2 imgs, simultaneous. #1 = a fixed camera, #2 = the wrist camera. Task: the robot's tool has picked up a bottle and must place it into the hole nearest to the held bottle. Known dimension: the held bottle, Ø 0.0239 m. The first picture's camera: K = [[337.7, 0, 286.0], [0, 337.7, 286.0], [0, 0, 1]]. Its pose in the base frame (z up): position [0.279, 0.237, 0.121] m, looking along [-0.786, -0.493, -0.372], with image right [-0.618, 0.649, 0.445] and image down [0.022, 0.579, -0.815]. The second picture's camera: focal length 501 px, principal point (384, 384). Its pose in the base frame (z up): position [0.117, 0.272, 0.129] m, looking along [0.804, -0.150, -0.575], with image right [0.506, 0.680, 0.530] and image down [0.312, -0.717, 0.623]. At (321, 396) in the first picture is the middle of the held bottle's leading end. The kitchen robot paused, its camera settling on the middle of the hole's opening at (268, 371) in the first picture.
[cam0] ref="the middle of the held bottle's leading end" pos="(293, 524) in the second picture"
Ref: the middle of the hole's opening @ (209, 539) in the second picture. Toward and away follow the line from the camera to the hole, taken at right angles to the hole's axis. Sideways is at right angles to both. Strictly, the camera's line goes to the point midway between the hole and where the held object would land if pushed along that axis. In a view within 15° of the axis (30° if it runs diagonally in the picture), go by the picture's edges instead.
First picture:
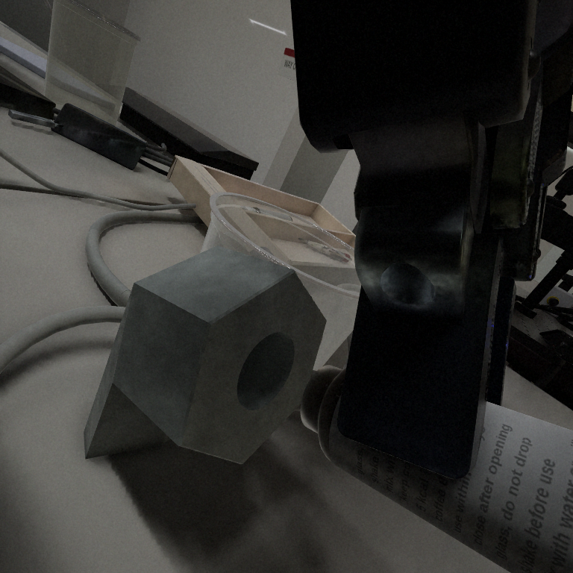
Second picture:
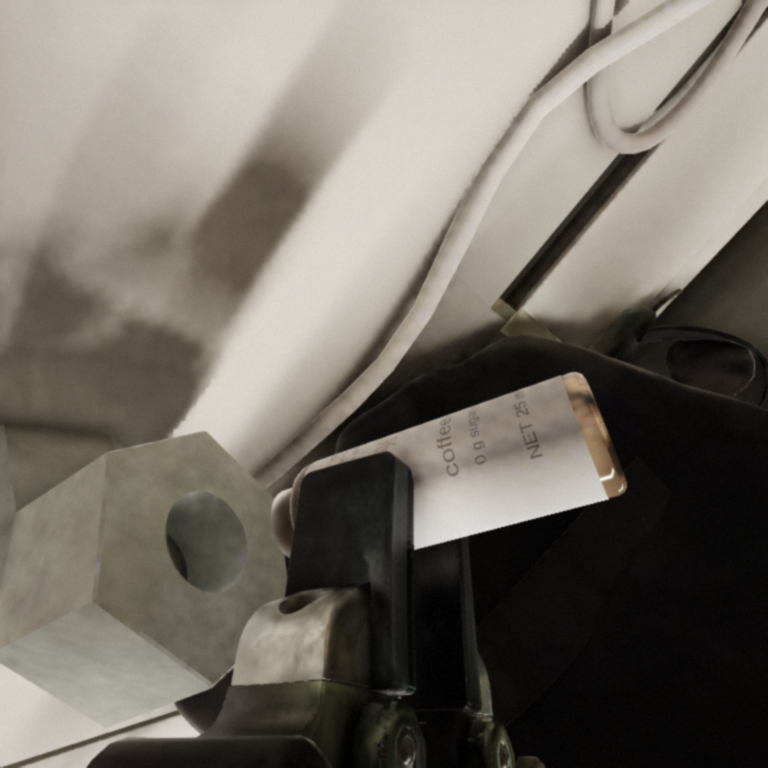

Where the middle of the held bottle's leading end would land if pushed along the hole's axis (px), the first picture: (259, 361)
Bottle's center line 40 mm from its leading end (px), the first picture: (510, 484)
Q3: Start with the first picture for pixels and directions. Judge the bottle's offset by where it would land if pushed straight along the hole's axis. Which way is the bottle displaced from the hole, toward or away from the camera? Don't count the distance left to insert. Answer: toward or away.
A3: toward
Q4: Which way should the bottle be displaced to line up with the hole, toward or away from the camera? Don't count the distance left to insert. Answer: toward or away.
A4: away
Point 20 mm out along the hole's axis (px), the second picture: (271, 507)
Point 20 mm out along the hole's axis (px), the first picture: (323, 403)
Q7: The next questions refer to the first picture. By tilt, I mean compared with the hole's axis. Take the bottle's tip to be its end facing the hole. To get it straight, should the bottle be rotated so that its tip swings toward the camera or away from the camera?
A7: Toward the camera
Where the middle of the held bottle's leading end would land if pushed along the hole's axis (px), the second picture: (226, 557)
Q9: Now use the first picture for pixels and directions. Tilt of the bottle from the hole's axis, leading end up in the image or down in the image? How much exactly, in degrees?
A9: Down, 4°
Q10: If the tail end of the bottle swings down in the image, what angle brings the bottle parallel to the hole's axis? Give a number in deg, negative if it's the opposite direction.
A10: 4
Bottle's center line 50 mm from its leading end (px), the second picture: (501, 461)
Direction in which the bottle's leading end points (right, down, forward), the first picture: [-0.73, -0.16, 0.66]
